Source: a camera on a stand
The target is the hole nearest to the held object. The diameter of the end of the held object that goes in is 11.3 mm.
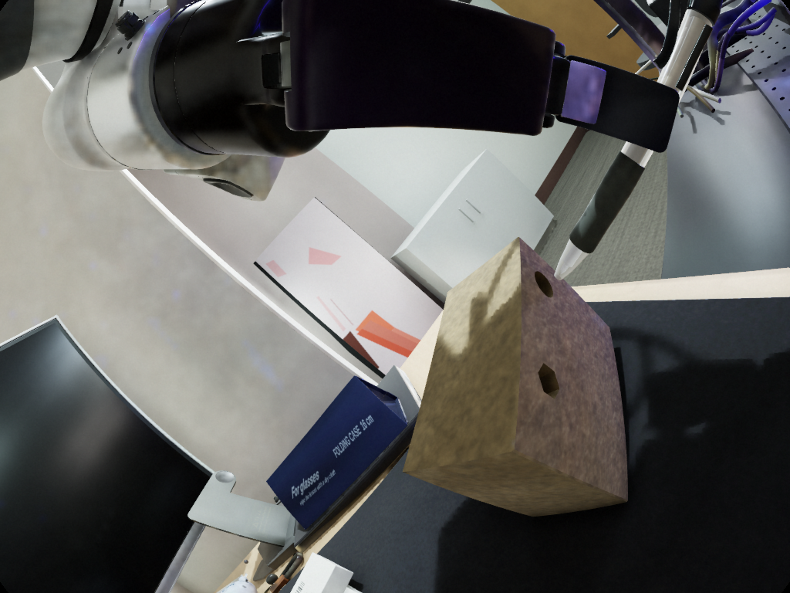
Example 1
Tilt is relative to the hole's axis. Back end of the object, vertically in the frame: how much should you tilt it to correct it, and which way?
19°, down

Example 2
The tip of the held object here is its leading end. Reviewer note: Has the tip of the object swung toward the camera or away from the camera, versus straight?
The tip has swung 7° away from the camera.

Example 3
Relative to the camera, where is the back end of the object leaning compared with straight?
Toward the camera

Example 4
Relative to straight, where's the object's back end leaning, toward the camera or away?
It's leaning toward the camera.

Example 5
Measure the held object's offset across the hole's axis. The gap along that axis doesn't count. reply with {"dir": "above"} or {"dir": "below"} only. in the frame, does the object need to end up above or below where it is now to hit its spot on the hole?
{"dir": "above"}

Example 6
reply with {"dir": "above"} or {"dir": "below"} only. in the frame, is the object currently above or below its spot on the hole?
{"dir": "below"}
